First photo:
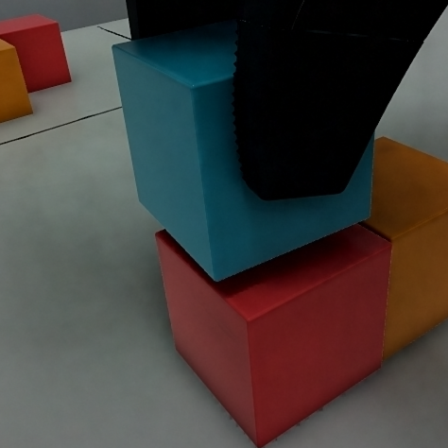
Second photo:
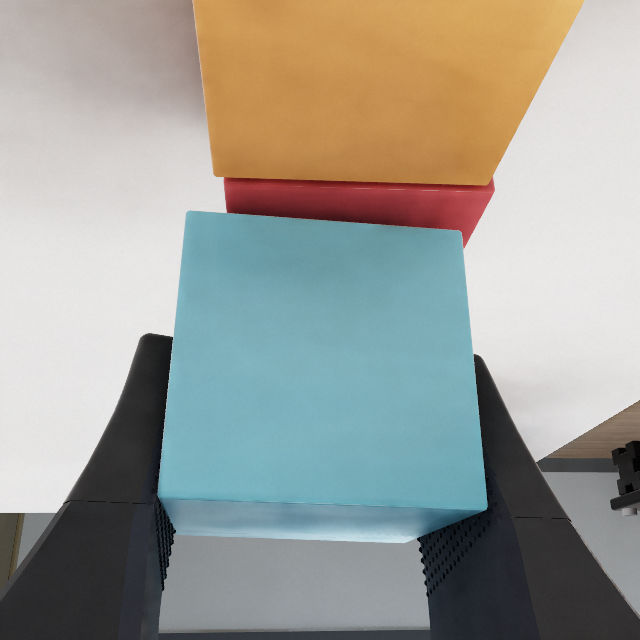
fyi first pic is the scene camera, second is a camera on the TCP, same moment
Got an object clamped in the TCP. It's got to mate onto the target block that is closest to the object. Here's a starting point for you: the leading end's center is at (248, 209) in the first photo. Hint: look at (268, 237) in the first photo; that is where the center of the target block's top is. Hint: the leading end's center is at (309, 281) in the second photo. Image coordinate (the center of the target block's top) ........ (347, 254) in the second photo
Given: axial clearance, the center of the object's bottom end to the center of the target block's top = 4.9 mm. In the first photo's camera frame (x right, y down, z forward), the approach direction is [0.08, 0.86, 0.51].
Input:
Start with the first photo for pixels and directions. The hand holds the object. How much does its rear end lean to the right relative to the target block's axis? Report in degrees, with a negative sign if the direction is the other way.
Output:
0
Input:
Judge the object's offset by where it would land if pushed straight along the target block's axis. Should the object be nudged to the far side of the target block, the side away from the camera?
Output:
No
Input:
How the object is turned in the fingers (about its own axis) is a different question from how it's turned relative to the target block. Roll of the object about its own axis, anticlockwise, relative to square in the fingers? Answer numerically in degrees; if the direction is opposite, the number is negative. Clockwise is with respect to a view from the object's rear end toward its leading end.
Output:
1
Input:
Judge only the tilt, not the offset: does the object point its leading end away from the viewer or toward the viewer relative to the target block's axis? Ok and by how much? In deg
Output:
Toward, 1°
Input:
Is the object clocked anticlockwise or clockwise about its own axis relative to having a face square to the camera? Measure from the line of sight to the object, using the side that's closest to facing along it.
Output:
Anticlockwise
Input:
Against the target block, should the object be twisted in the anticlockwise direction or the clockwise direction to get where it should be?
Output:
anticlockwise
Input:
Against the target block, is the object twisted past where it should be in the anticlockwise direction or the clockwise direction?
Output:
clockwise
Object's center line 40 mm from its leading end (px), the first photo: (235, 40)
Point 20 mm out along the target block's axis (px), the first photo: (264, 161)
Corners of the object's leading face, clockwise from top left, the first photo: (138, 202), (271, 158), (371, 218), (215, 284)
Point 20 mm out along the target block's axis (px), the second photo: (350, 364)
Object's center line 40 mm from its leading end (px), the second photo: (306, 526)
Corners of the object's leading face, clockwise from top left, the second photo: (182, 207), (462, 228), (398, 333), (192, 322)
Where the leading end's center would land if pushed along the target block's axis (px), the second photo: (309, 256)
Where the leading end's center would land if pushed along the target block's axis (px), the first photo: (249, 226)
